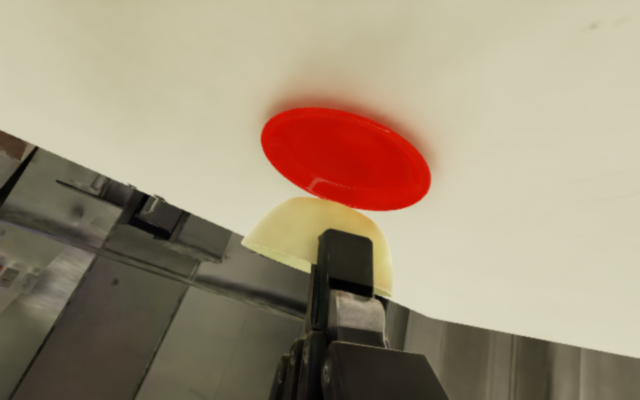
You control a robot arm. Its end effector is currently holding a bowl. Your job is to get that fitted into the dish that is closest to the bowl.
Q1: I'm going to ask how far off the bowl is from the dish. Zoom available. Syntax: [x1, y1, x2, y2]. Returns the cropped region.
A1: [180, 0, 520, 340]
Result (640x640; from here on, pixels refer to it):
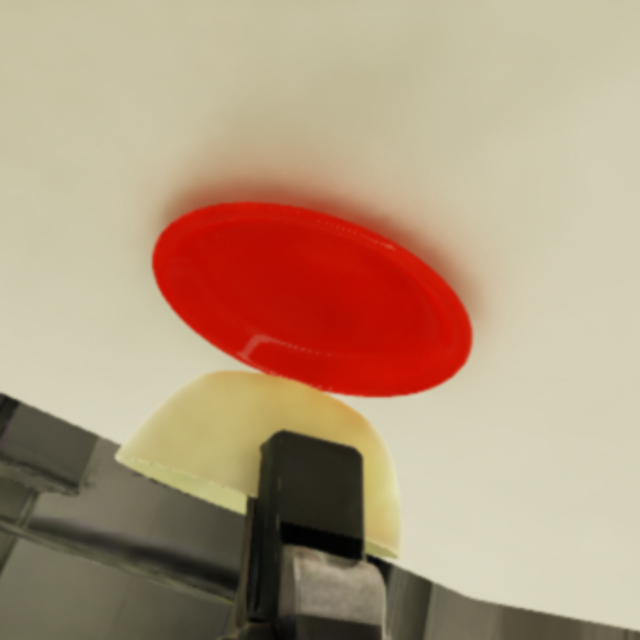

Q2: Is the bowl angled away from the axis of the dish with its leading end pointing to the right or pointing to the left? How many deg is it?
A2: 1° right

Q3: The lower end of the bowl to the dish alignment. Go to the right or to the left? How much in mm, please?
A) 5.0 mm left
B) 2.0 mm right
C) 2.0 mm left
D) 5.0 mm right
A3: A

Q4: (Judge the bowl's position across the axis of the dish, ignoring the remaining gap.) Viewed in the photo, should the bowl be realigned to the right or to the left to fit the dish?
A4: Left

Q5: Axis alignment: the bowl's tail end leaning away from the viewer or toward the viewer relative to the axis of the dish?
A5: away

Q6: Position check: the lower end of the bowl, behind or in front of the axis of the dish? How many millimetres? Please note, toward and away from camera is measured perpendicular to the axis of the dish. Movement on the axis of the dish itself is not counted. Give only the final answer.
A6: 3.6 mm behind
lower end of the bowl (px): (294, 395)
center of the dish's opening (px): (301, 319)
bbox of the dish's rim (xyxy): [164, 219, 452, 386]
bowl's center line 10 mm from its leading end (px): (283, 427)
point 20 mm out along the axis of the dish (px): (281, 377)
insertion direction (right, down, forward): [0.31, -0.88, 0.37]
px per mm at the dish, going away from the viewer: 1.6
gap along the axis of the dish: 22.8 mm
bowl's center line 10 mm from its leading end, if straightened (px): (284, 426)
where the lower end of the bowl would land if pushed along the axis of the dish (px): (315, 329)
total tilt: 5°
